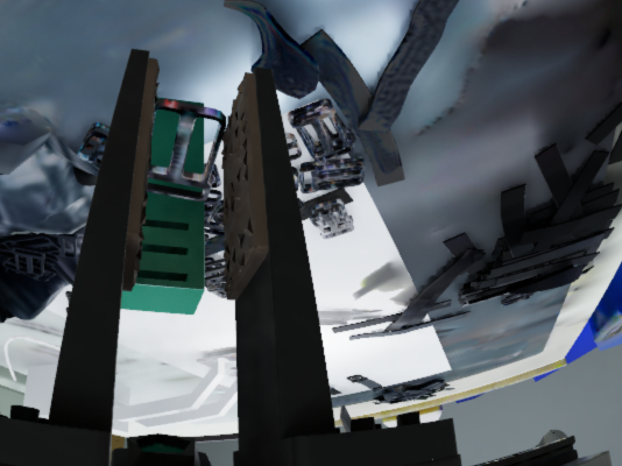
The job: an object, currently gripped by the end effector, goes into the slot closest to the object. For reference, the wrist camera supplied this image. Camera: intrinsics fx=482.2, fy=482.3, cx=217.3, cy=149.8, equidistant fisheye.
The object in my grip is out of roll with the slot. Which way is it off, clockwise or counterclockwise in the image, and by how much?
Clockwise, by 5°.

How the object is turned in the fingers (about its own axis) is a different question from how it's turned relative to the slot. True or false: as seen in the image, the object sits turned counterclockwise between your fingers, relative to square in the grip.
False

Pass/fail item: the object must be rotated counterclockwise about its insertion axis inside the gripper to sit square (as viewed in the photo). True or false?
True

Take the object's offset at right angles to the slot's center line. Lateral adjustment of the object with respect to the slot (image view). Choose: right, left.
Left
